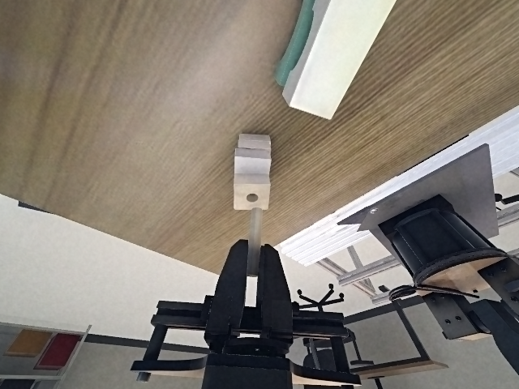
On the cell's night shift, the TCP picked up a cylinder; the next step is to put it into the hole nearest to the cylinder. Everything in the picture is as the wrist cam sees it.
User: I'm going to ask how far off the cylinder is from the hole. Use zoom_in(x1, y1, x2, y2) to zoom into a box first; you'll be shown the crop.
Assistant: zoom_in(200, 170, 300, 270)
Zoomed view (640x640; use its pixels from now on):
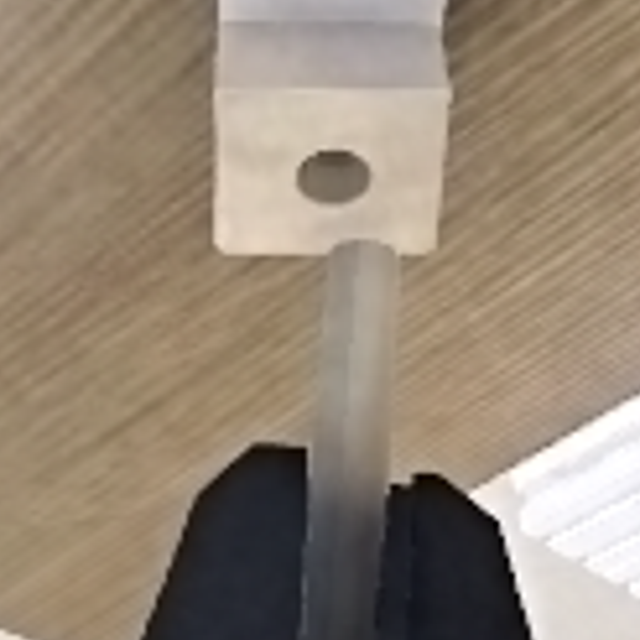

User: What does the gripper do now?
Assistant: Tilt the cylinder's tail end 7.1° right and 16.3° to the near side, pivoting on its leading end. Shift the cylinder 3.4 mm left and 1.0 mm to the near side. Then slide it straight in.
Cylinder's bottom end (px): (364, 255)
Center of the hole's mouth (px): (333, 179)
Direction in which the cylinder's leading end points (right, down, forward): [0.06, -0.84, 0.53]
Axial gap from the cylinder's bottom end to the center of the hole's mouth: 13.3 mm
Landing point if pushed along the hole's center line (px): (359, 183)
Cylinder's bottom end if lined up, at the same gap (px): (337, 251)
